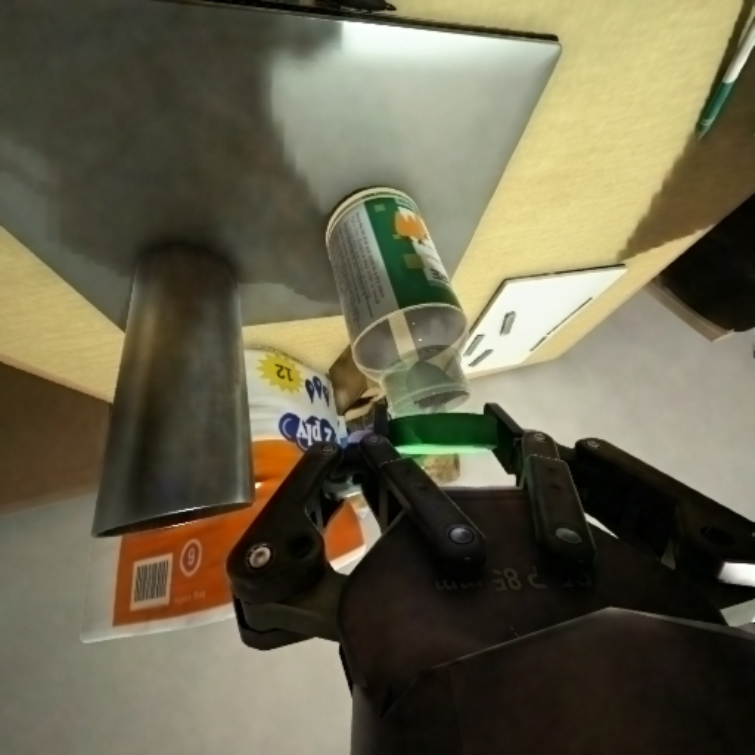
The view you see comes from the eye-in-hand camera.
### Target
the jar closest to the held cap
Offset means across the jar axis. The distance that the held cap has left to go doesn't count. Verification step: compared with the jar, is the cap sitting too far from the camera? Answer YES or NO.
NO

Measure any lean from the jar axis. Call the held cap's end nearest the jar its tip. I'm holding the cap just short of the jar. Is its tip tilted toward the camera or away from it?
Toward the camera.

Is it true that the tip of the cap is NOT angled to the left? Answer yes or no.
yes

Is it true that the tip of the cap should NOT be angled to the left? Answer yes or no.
no

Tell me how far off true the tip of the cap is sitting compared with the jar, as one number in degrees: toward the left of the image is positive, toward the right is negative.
-14.0°
